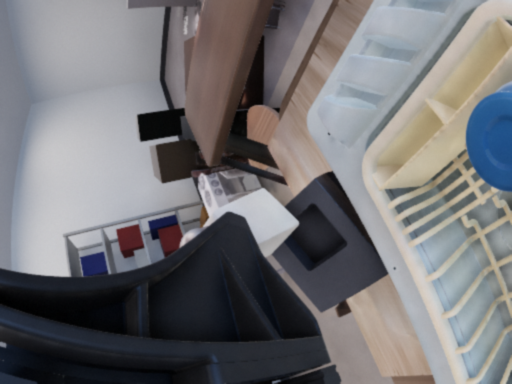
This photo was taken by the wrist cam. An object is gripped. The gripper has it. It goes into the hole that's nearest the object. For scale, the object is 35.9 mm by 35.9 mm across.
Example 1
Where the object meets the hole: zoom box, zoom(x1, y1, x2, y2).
zoom(190, 110, 410, 330)
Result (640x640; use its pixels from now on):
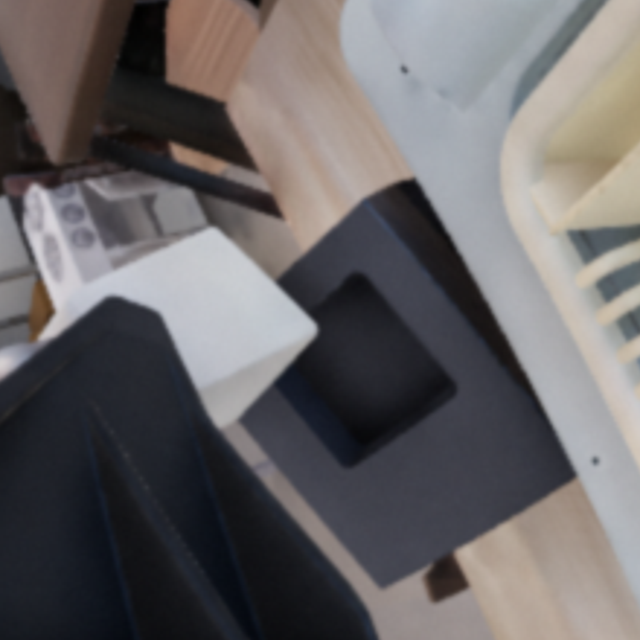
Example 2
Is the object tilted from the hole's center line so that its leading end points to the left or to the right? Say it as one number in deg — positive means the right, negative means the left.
1
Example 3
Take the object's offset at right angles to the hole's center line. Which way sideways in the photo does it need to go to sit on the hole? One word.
right
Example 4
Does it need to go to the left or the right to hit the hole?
right
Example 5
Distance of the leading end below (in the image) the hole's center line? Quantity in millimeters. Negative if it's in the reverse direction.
-14.6
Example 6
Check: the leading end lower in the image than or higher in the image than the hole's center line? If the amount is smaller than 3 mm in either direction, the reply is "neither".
Higher
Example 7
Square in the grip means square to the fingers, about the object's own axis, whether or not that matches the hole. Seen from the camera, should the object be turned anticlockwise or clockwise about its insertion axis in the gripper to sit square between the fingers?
Clockwise
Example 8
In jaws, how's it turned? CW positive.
-7°
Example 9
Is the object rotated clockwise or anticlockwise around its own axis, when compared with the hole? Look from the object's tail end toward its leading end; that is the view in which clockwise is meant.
Anticlockwise
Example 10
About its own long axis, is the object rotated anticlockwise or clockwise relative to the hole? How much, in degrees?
Anticlockwise, 7°
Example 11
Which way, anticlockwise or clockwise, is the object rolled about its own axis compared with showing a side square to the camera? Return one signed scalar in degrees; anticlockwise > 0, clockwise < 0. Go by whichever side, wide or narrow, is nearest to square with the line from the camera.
19
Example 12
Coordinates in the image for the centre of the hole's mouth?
[353, 375]
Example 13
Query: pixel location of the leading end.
[224, 326]
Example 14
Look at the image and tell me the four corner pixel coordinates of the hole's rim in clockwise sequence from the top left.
[252, 358], [358, 267], [462, 391], [346, 471]
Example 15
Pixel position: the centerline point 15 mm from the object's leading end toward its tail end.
[194, 341]
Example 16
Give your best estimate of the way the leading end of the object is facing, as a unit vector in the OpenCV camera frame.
[0.50, -0.14, 0.86]
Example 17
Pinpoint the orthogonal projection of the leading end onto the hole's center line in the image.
[328, 402]
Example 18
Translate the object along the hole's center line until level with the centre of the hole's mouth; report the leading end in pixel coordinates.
[256, 305]
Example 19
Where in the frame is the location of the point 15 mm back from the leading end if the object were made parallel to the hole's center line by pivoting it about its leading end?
[194, 345]
